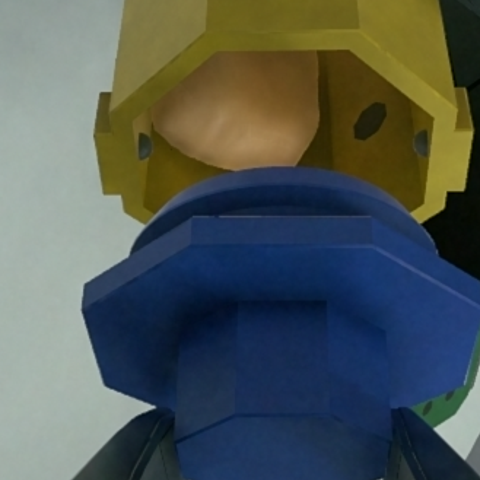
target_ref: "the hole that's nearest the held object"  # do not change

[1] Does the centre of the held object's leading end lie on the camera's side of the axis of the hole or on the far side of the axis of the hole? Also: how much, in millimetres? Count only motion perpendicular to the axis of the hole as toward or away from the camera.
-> 0 mm

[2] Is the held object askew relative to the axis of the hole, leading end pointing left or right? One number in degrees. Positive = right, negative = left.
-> 0.8

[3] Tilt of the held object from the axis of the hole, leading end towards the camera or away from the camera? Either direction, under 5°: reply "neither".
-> Towards

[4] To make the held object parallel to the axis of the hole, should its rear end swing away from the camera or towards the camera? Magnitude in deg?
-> 8.2° towards

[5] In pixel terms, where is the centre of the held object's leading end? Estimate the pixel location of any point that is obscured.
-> [283, 246]

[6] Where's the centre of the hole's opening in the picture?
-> [282, 163]

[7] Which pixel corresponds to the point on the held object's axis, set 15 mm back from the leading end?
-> [283, 351]

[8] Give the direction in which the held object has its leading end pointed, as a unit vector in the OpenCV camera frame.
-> [0.00, -0.80, 0.60]

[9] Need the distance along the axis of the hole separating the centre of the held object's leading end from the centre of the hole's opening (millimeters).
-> 15

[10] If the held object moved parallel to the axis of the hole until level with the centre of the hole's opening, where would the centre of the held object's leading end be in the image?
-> [281, 162]

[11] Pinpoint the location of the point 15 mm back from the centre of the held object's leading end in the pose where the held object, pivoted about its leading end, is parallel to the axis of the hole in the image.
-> [284, 341]
